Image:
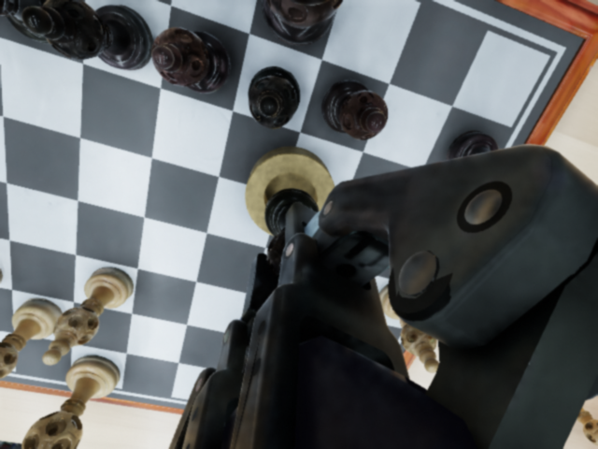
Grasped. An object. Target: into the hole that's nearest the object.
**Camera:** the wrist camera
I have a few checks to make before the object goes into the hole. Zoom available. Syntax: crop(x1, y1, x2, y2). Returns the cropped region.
crop(240, 170, 340, 270)
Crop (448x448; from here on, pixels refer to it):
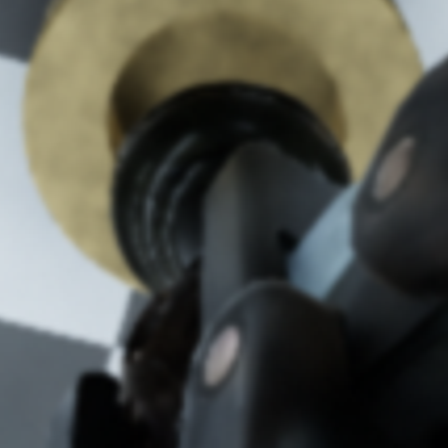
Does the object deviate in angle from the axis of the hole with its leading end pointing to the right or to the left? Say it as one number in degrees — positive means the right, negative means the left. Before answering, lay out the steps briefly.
Leading end at (234, 192)
10 mm back along its center line: (235, 227)
If it were straight, that would be at (236, 226)
The difference has a component of 1.8 px to the left
At about 8.98 px/mm, that's 1.8 / 8.98 = 0.2 mm
Its back end leans asin(0.2 / 10) = 1° that way, so its leading end points to the right
Answer: 1
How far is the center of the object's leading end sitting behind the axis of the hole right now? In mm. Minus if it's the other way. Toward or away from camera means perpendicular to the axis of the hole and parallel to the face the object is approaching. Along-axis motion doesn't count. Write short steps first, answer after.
Leading end at (234, 192), hole at (227, 128)
Gap along the axis ≈ 15.1 mm
Pushed straight in, it lands at (230, 146)
Its miss has a component of 18.9 px away from the viewer
Scale that way ≈ 7.42 px/mm
Offset = 18.9 / 7.42 = 2.5 mm
Answer: 2.5
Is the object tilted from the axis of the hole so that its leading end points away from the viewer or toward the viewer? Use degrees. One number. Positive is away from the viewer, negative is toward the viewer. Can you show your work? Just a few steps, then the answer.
Leading end at (234, 192)
10 mm back along its center line: (235, 227)
If it were straight, that would be at (236, 226)
The difference has a component of 0.8 px away from the viewer
At about 8.22 px/mm, that's 0.8 / 8.22 = 0.1 mm
Its back end leans asin(0.1 / 10) = 1° that way, so its leading end points toward the viewer
Answer: -1
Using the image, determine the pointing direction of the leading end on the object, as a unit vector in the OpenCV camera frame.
[-0.03, -0.42, 0.91]
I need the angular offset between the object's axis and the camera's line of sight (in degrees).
23
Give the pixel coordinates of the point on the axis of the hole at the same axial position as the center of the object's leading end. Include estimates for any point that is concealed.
(230, 172)
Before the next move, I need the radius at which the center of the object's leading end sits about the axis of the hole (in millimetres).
2.6
